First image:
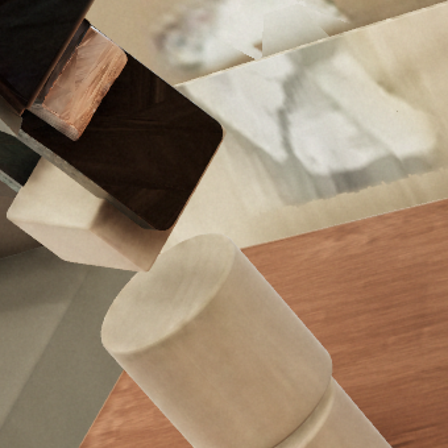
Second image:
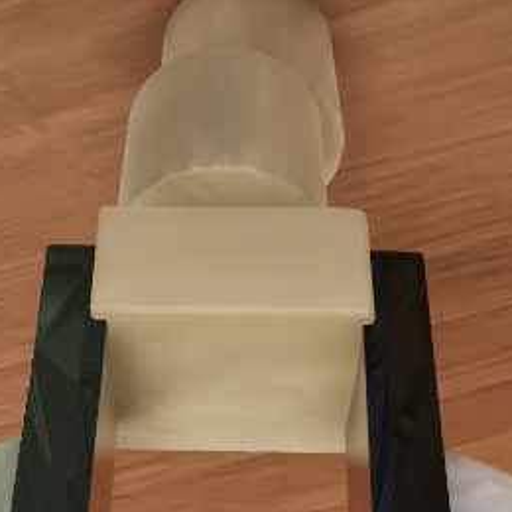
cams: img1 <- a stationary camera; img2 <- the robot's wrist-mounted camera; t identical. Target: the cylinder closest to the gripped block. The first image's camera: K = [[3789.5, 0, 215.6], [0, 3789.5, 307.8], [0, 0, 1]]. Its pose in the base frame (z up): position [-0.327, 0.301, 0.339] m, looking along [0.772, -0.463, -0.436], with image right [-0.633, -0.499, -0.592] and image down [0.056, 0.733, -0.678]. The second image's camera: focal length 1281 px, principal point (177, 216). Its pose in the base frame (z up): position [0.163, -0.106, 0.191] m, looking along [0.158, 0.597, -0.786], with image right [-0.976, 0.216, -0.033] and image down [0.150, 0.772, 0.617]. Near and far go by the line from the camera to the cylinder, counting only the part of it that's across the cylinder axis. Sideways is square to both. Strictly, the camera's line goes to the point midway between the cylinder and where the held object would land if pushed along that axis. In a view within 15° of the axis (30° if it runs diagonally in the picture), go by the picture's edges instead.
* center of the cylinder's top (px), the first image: (165, 290)
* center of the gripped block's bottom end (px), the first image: (146, 196)
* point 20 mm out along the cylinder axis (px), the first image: (95, 210)
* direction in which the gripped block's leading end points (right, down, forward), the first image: [0.71, 0.52, 0.48]
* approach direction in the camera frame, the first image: [0.59, 0.68, 0.44]
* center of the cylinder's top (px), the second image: (220, 253)
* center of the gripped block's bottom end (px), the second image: (234, 283)
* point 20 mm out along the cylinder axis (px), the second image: (219, 360)
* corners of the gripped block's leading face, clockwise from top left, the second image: (99, 202), (371, 203), (351, 354), (117, 352)
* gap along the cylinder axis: 15.3 mm
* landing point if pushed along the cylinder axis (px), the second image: (233, 204)
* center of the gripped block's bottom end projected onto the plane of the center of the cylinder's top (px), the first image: (199, 257)

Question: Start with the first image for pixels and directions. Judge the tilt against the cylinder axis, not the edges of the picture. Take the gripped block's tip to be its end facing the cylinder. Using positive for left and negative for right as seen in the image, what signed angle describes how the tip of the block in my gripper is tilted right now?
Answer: -11°

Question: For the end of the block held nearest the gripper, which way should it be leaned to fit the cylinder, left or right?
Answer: right

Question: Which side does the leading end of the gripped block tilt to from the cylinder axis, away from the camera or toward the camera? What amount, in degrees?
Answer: away, 4°

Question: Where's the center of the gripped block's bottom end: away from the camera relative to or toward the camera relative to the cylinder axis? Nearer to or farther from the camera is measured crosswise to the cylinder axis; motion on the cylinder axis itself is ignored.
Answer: away

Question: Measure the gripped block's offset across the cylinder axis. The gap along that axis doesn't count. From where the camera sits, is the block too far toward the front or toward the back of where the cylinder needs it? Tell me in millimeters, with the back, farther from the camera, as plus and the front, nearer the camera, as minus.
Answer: +1.1 mm
